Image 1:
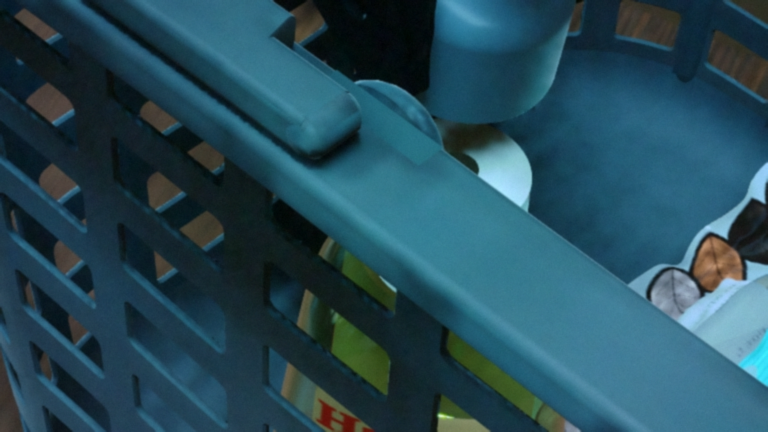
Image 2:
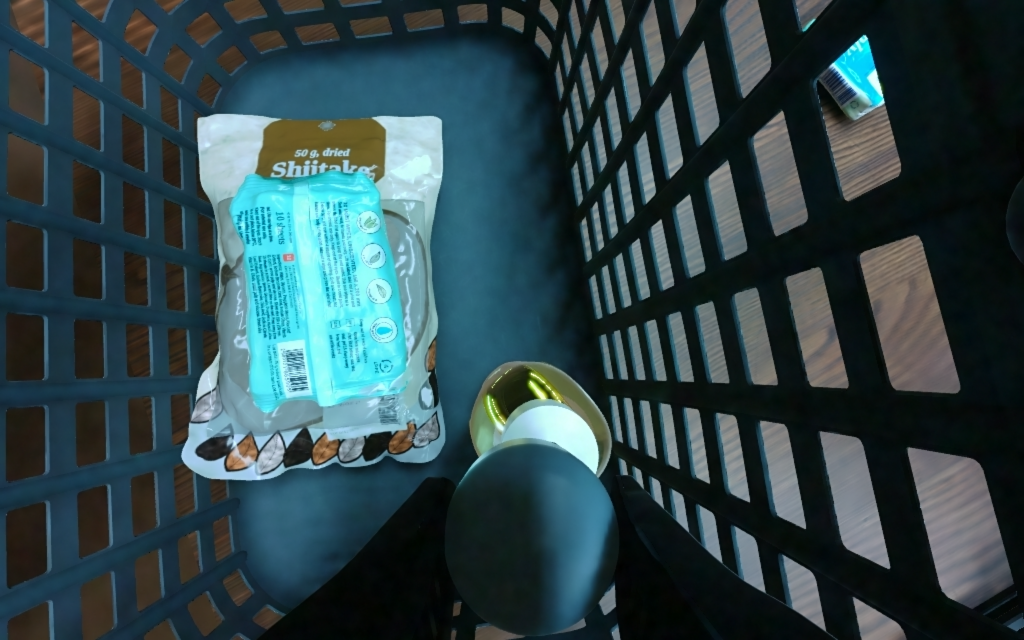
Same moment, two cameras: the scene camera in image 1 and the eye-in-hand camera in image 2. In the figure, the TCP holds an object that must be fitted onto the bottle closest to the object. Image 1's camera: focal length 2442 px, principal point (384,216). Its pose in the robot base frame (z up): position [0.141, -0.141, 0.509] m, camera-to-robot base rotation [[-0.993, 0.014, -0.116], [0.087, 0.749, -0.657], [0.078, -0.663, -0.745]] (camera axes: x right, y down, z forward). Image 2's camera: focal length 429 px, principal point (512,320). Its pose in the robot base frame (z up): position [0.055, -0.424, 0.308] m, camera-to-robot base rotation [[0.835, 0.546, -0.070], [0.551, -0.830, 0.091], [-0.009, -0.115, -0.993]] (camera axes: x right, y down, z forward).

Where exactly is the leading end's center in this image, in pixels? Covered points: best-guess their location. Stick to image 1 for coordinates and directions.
(463,49)
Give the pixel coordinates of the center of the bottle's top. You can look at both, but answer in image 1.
(457,168)
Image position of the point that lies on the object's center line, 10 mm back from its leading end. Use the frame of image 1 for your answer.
(473,13)
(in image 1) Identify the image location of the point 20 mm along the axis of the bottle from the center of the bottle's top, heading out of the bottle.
(469,91)
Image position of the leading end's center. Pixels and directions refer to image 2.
(527,513)
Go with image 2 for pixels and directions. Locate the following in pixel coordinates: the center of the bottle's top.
(549,456)
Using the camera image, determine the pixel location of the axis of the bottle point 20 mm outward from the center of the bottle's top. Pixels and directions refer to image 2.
(555,473)
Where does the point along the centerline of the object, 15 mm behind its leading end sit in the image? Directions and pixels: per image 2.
(530,528)
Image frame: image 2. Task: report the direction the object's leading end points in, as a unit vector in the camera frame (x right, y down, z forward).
[0.00, 0.23, 0.97]
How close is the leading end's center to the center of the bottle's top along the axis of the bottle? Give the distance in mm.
19.1 mm
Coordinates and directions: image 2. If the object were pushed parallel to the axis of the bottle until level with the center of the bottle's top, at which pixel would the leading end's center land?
(525,490)
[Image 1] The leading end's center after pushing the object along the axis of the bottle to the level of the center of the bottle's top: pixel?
(453,123)
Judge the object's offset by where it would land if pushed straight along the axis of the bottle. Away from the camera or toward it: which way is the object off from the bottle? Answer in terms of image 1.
away
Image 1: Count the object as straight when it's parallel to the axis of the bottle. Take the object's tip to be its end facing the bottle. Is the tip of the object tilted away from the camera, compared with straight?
Yes
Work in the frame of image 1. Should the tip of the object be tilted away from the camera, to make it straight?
No
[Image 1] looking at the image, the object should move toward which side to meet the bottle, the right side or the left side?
the right side
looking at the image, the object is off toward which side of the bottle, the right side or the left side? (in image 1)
the left side
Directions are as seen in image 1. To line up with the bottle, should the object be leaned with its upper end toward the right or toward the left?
Its upper end should be leaned toward the left.
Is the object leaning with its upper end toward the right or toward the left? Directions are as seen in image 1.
Its upper end is leaning toward the right.
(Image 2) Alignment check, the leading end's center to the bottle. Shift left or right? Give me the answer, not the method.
right
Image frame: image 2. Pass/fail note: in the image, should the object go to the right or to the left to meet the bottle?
To the right
